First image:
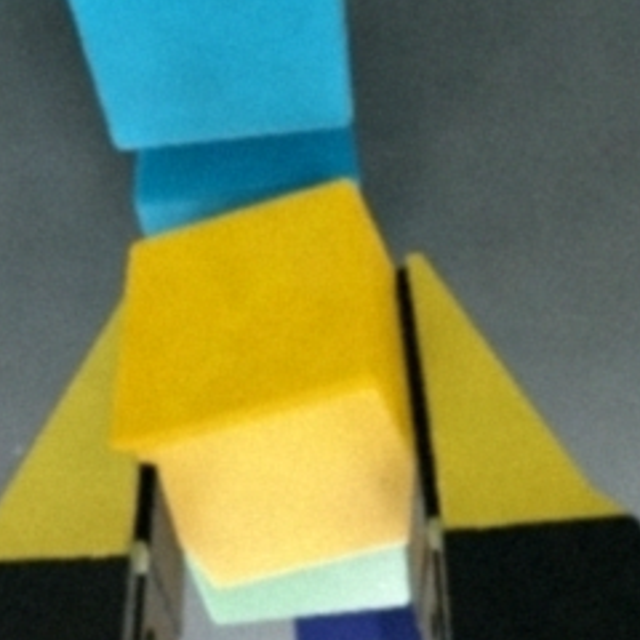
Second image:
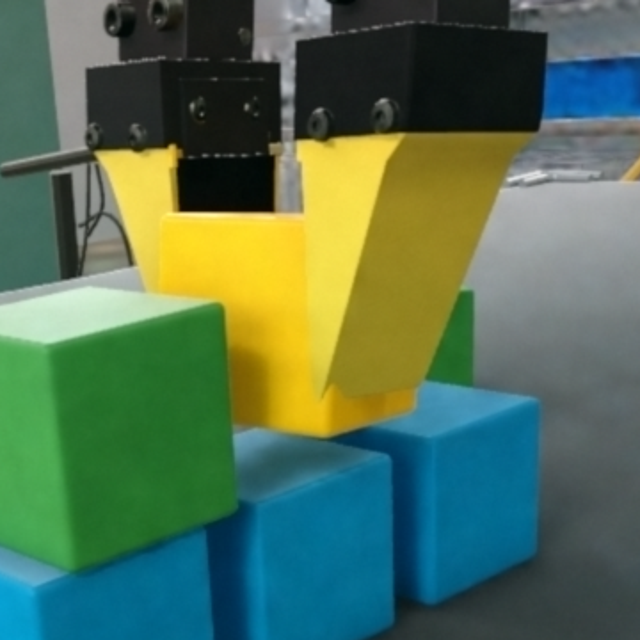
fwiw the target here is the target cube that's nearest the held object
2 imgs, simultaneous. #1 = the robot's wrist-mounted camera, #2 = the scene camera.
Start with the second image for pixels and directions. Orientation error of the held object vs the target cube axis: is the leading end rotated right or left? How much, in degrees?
Left, 6 deg

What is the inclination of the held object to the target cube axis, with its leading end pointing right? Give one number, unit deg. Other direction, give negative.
-6

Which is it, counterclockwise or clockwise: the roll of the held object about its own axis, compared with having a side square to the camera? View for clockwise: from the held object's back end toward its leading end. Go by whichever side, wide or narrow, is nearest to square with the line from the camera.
Clockwise

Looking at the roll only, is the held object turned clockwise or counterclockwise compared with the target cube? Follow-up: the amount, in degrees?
Counterclockwise, 15 deg

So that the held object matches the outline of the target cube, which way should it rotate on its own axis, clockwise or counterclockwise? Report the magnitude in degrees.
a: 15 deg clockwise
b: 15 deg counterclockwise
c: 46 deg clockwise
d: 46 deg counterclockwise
a

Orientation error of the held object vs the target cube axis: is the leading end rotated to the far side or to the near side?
Near side

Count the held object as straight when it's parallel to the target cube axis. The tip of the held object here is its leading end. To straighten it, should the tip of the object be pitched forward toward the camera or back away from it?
The tip should be pitched back away from the camera.

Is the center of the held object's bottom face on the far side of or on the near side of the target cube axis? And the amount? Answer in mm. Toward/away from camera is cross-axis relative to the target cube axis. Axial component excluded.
Far side, 0.5 mm

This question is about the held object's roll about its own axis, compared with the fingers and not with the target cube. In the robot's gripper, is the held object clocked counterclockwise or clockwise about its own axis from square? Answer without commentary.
Counterclockwise
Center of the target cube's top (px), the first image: (258, 256)
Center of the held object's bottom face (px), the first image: (280, 283)
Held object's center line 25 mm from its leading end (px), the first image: (287, 455)
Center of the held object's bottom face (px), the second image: (287, 413)
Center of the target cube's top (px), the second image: (258, 461)
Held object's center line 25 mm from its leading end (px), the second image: (296, 248)
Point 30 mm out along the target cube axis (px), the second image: (247, 269)
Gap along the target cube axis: 7.3 mm
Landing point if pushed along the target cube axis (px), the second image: (289, 458)
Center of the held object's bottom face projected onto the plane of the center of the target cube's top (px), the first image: (278, 237)

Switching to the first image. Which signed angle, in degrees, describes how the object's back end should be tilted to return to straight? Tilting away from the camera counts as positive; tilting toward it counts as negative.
+8°

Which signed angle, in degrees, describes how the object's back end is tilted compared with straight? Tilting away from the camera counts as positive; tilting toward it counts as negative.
-8°
